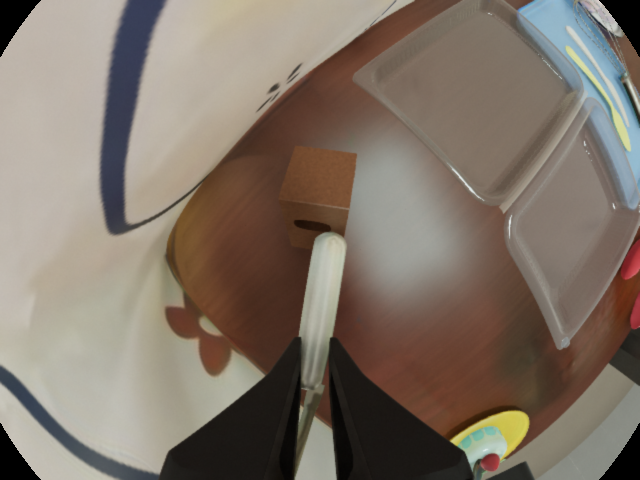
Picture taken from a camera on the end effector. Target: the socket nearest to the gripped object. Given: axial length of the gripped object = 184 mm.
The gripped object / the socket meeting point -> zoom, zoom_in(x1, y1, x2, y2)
zoom_in(270, 150, 420, 300)
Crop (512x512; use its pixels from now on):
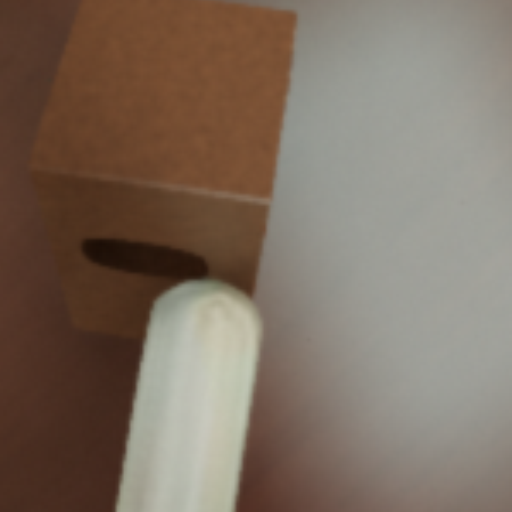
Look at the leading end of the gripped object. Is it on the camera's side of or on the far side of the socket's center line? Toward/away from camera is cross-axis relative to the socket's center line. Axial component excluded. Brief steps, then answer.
Leading end at [212, 285], socket at [144, 259]
Gap along the axis ≈ 1.3 mm
Pushed straight in, it lands at [214, 278]
Its miss has a component of 5.1 px away from the camera
Scale that way ≈ 2.74 px/mm
Offset = 5.1 / 2.74 = 1.9 mm
Final answer: far side
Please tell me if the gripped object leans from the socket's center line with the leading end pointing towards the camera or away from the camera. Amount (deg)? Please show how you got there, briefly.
If it were straight, the gripped object would be seen about 65° from end-on
It's seen about 54° from end-on
Its tail end leans 65 - 54 = 11° towards the camera, so its leading end points away from the camera
Final answer: 11° away
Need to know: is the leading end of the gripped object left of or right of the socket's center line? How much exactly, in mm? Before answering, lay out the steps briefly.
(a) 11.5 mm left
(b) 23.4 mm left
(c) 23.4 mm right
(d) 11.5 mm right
Leading end at [212, 285], socket at [144, 259]
Gap along the axis ≈ 1.3 mm
Pushed straight in, it lands at [214, 278]
Its miss has a component of 72.1 px right
Scale that way ≈ 6.28 px/mm
Offset = 72.1 / 6.28 = 11.5 mm
Final answer: d
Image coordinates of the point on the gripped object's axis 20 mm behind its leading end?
[194, 393]
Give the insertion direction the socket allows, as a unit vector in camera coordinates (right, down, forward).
[0.18, -0.90, 0.40]
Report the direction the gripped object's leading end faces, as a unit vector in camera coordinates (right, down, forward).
[0.16, -0.81, 0.57]
